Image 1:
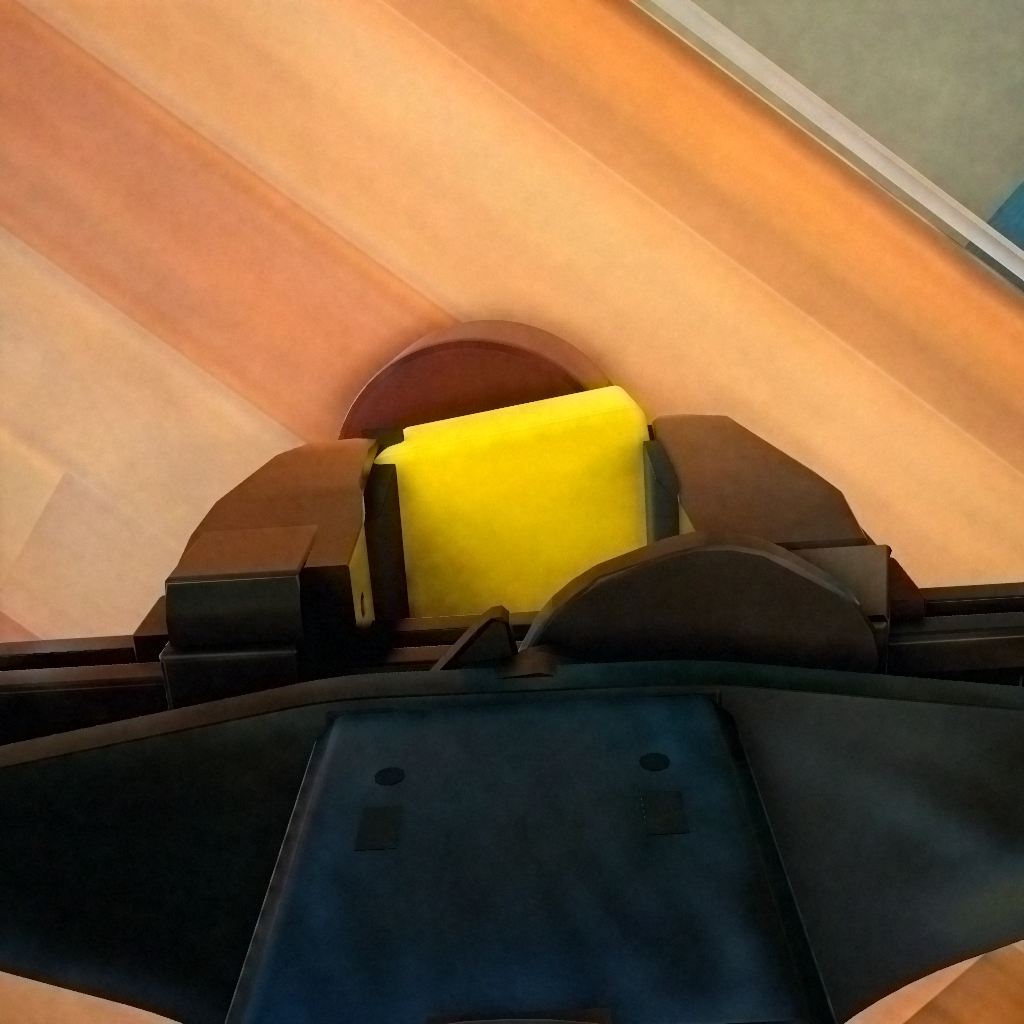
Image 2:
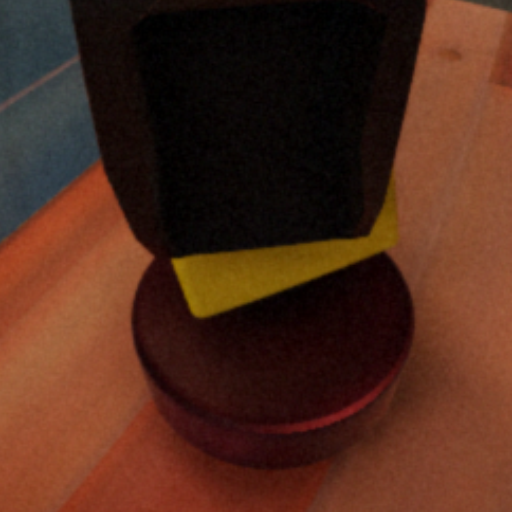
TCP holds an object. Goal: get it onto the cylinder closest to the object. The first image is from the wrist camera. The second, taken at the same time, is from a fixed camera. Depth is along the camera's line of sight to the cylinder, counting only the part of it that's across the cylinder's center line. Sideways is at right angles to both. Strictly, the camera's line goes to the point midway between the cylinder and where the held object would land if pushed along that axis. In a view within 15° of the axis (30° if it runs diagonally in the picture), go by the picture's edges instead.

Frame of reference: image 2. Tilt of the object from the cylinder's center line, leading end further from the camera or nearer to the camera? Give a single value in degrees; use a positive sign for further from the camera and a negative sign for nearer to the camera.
-7.6

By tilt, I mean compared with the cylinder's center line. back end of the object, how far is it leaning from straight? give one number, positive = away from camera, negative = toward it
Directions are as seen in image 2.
+7.6°

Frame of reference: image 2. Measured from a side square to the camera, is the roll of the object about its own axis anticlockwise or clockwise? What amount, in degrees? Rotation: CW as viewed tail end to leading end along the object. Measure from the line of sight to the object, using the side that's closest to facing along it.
anticlockwise, 10.3°
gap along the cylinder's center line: 7 mm
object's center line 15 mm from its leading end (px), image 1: (532, 535)
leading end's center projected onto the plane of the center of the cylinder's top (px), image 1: (540, 496)

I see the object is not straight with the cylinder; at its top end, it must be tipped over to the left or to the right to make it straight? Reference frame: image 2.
It must be tipped to the right.

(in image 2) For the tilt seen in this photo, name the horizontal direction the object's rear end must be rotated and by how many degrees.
Right, 10.9°
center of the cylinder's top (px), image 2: (273, 299)
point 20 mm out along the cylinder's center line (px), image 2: (275, 200)
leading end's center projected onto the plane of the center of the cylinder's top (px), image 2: (267, 254)
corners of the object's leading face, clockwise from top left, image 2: (160, 204), (318, 152), (403, 246), (195, 325)
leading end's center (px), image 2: (267, 225)
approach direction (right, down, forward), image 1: [0.17, -0.34, 0.93]

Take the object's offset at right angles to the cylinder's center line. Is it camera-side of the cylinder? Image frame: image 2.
No.

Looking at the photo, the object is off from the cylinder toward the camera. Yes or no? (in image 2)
No
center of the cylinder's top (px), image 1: (476, 492)
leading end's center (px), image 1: (532, 513)
